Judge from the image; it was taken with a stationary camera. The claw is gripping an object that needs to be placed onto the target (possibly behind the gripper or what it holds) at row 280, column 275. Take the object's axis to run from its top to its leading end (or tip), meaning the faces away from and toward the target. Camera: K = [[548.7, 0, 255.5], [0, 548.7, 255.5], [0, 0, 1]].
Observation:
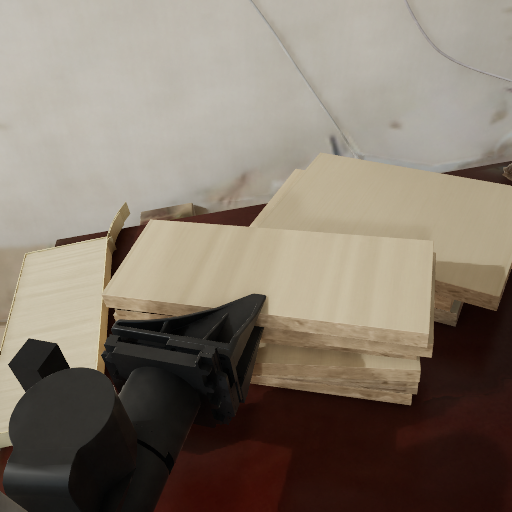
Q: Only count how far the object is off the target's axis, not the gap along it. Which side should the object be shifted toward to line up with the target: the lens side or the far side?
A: the far side
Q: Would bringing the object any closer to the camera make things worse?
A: Yes
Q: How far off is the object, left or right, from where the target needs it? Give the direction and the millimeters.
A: 5.2 mm left
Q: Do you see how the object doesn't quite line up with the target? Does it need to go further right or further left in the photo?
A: It needs to go further right.
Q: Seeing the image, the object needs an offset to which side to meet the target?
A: The right
